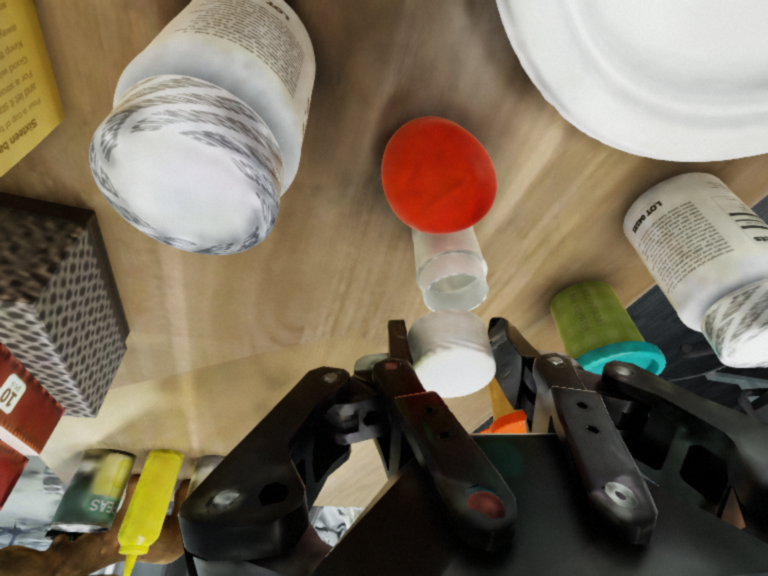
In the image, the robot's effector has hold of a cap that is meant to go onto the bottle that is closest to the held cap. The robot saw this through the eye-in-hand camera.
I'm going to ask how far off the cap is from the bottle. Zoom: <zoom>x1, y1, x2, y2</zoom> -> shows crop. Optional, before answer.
<zoom>340, 210, 540, 410</zoom>
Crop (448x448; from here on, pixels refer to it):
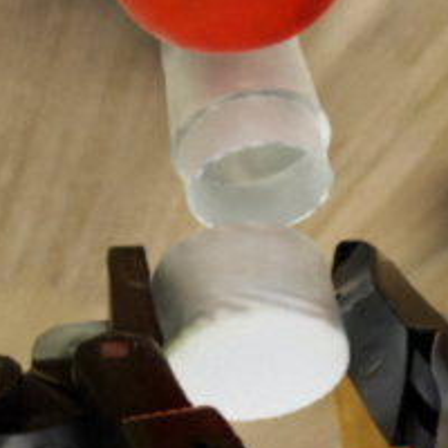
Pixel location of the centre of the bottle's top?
(259, 191)
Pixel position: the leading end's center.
(238, 282)
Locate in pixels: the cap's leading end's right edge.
(327, 265)
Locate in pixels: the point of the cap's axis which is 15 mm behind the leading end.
(251, 348)
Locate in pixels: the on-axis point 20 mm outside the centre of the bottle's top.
(275, 274)
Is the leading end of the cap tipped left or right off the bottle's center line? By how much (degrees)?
1.7 degrees left
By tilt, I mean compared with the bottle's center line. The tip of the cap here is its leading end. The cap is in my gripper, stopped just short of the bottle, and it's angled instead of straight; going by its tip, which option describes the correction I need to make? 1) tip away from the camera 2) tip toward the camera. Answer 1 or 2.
2
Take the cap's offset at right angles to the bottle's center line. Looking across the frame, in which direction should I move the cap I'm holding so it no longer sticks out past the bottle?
To the right.
